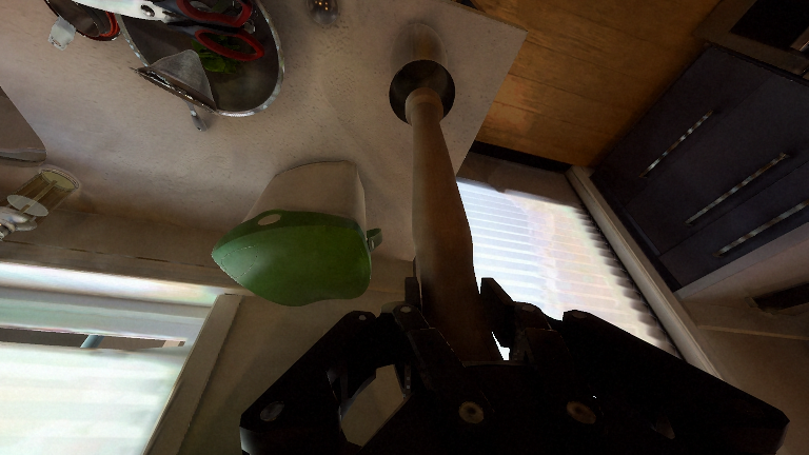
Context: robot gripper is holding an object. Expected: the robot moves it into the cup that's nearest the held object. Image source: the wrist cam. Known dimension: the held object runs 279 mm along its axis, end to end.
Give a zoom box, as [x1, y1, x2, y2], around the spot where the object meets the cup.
[360, 10, 560, 210]
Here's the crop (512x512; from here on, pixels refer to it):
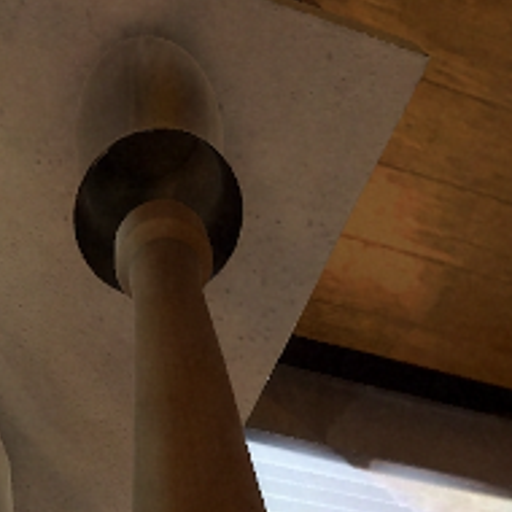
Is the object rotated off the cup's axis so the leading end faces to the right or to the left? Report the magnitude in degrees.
0 degrees
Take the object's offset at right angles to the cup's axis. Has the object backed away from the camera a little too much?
No
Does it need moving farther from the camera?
Yes.
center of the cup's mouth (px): [158, 220]
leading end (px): [160, 244]
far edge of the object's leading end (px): [166, 287]
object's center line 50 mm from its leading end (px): [168, 305]
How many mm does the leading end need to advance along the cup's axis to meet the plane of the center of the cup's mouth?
Hard to tell from this far: about 26 to 65 mm. A closer look would settle it.
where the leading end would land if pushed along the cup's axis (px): [155, 205]
